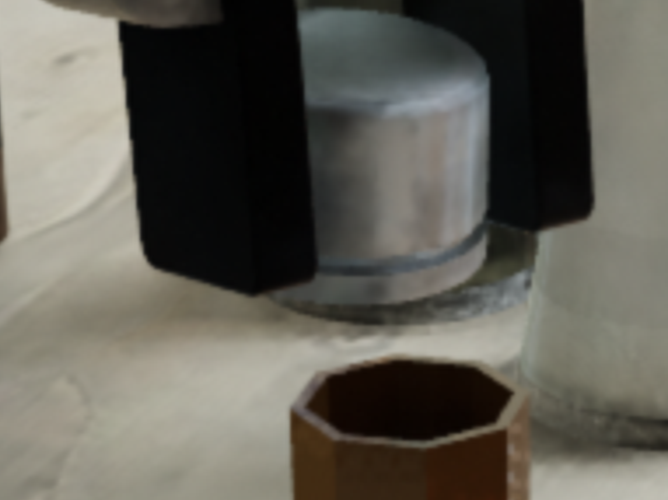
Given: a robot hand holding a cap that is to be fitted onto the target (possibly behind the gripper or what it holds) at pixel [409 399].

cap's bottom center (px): (338, 242)
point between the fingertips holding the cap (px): (371, 245)
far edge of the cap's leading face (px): (339, 183)
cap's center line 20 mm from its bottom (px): (350, 56)
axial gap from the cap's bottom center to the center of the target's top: 15.7 mm
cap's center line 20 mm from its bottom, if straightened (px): (333, 51)
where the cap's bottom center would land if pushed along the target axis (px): (343, 386)
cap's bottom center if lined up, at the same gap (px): (406, 254)

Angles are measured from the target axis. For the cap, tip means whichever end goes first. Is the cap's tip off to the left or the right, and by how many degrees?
The left, 5°

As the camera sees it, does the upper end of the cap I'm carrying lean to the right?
Yes

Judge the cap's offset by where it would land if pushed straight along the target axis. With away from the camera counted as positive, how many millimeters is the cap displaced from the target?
3.7 mm

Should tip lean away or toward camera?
toward
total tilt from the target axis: 6°
